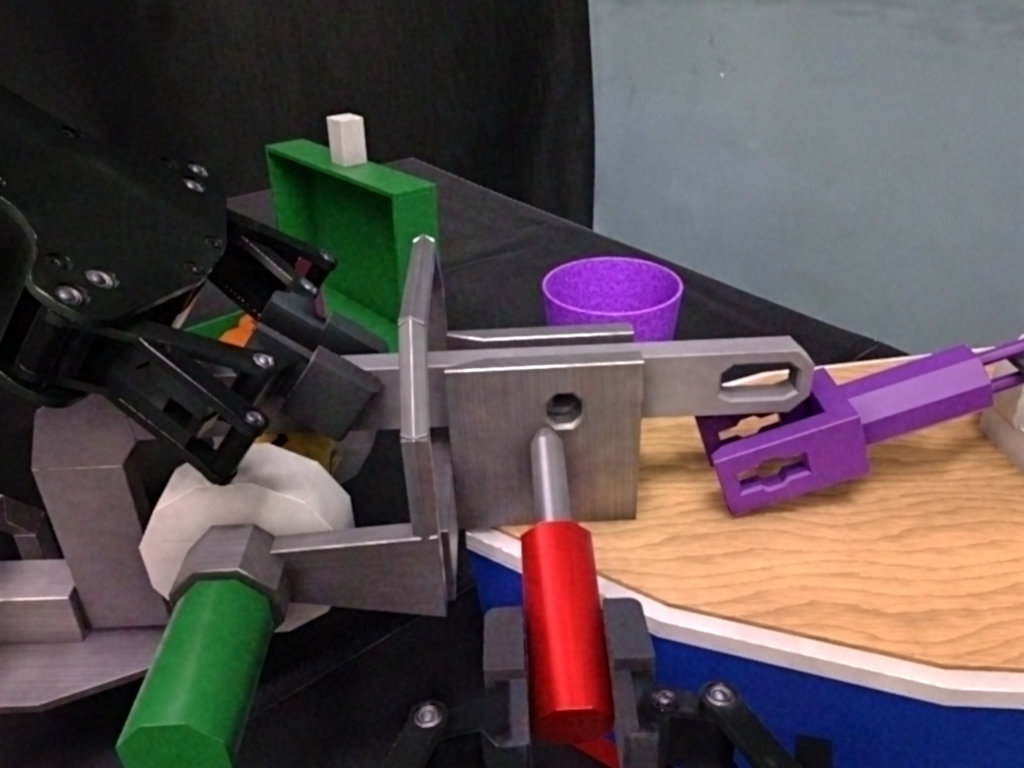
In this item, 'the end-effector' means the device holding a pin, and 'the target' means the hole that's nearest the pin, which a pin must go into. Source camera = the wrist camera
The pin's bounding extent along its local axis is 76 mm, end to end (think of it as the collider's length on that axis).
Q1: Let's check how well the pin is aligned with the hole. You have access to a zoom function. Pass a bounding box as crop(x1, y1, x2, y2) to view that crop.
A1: crop(430, 330, 630, 530)
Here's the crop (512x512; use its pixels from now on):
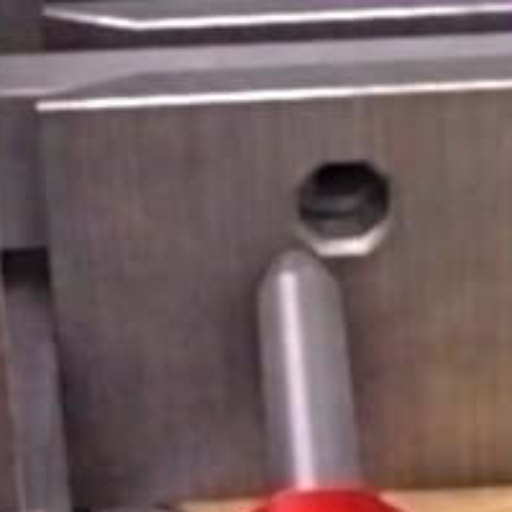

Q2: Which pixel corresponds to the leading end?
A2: (295, 262)

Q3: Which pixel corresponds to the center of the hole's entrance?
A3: (345, 206)

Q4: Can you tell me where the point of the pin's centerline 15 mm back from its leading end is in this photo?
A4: (306, 379)

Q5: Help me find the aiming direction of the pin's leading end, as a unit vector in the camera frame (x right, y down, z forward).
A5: [-0.04, -0.70, 0.71]

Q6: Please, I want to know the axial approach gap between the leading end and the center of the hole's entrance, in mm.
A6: 2.3

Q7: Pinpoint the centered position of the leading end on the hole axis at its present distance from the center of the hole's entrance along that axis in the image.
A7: (347, 219)

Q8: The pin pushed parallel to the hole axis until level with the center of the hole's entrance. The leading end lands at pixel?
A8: (293, 249)

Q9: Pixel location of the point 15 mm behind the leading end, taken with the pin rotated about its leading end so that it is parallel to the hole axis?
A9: (305, 352)

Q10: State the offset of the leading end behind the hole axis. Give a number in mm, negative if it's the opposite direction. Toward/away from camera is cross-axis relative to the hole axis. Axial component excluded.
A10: 4.4

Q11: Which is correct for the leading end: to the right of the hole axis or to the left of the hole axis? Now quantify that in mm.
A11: 5.7 mm left

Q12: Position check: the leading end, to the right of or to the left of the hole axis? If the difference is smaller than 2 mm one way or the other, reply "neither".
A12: left

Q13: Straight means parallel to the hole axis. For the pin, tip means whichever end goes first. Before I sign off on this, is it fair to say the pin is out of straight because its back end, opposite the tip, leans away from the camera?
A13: Yes
